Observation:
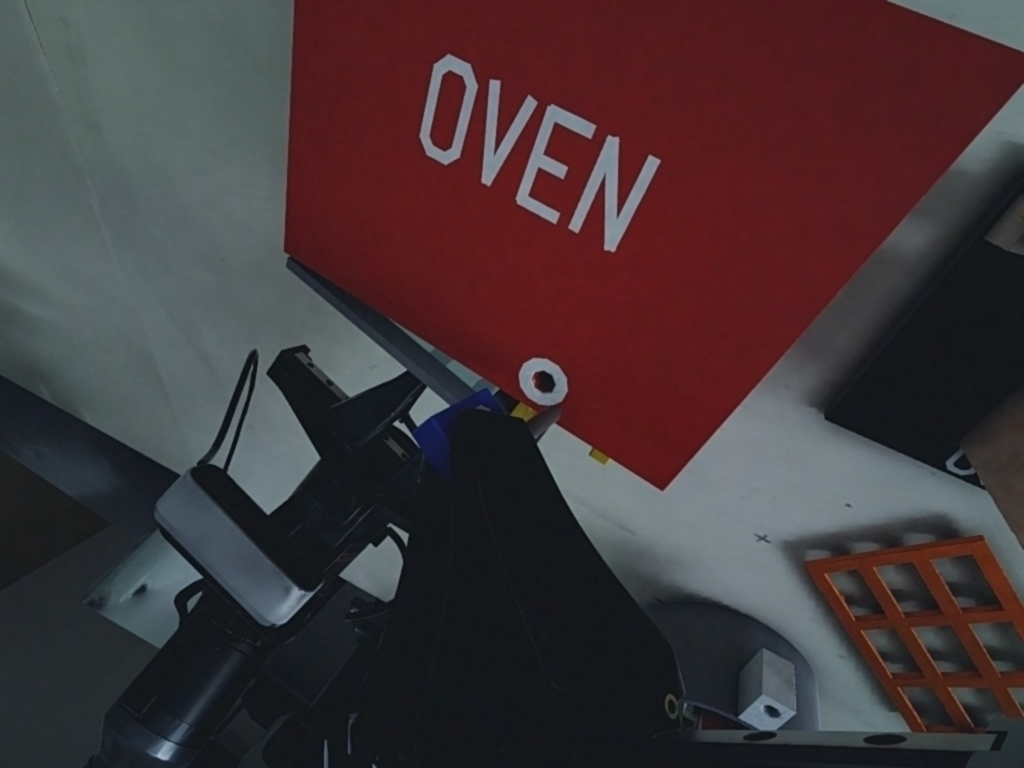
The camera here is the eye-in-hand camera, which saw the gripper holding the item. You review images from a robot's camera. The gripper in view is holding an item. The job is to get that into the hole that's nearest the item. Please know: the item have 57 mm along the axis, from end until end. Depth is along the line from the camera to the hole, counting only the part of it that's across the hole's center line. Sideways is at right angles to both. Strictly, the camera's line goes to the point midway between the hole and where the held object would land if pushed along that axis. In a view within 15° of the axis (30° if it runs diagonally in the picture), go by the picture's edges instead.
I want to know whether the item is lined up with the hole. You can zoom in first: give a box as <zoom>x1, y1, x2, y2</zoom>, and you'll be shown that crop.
<zoom>510, 330, 640, 460</zoom>
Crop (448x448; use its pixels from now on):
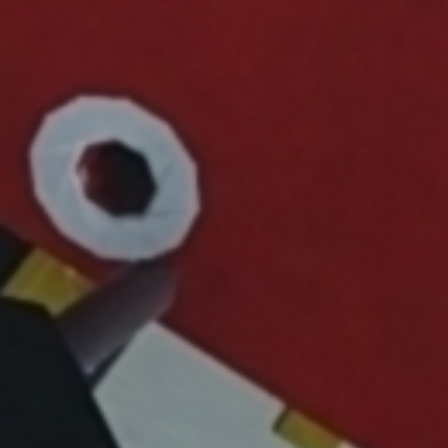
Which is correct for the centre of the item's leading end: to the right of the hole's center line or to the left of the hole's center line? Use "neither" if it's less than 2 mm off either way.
Right
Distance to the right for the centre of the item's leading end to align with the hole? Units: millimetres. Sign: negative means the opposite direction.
-10.9
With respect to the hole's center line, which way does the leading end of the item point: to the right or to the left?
Right
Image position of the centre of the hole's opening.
(112, 180)
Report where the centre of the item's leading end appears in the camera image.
(170, 269)
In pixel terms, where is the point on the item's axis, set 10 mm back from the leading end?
(123, 304)
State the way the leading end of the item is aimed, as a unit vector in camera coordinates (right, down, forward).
[0.54, -0.30, 0.79]
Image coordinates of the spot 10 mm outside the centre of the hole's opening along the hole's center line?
(76, 220)
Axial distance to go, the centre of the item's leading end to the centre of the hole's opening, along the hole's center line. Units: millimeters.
12.9 mm
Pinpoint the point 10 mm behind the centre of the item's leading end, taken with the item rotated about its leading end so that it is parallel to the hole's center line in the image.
(134, 318)
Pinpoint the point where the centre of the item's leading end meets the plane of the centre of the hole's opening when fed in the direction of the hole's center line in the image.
(213, 213)
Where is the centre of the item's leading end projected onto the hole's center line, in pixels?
(65, 233)
